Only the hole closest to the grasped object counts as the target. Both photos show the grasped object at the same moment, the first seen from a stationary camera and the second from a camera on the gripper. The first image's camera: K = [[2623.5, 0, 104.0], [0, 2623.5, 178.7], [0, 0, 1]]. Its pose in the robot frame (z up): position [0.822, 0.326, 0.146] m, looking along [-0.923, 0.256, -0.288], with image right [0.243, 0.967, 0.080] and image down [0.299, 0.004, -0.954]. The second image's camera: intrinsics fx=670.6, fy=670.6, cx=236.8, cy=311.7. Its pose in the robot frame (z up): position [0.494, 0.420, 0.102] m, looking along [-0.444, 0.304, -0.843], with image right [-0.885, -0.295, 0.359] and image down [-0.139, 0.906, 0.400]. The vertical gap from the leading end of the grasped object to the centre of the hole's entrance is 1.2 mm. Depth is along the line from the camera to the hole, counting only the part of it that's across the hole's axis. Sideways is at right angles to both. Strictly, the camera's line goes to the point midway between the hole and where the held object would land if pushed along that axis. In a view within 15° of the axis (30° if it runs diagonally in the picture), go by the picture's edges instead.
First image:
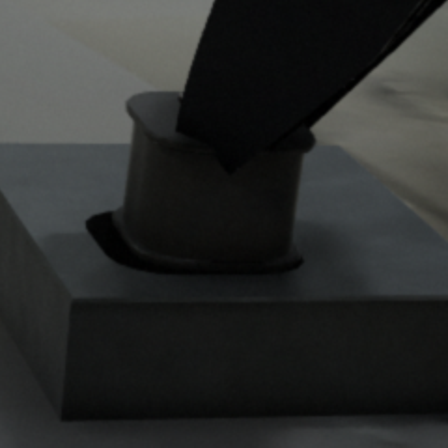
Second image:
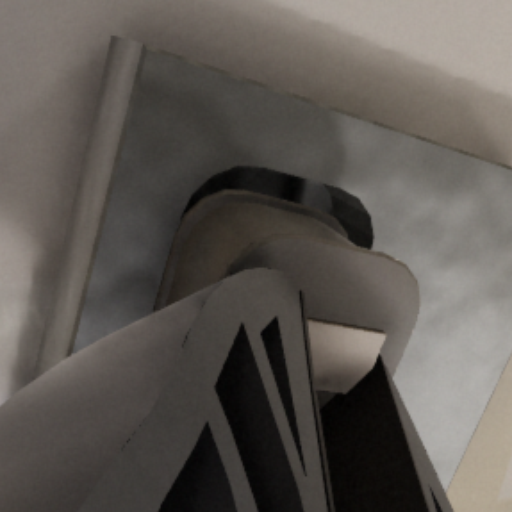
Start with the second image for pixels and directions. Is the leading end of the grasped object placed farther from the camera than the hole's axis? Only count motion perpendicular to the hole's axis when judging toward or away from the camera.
no

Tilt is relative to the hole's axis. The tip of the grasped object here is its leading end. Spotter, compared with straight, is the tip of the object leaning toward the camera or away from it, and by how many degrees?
Away from the camera, 2°

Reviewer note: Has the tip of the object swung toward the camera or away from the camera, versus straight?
The tip has swung 2° away from the camera.

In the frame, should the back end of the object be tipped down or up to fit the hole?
up

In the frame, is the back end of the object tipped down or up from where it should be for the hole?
down
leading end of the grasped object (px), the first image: (204, 239)
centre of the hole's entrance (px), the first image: (193, 241)
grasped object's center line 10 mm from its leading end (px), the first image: (212, 179)
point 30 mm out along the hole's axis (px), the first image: (210, 57)
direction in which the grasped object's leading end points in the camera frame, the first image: [-0.11, 0.94, 0.32]
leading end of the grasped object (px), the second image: (251, 288)
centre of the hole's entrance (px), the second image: (267, 282)
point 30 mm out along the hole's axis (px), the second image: (377, 382)
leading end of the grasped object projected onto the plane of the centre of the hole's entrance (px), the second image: (248, 285)
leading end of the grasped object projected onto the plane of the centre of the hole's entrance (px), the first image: (203, 247)

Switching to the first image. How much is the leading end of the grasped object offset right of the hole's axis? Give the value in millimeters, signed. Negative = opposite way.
2
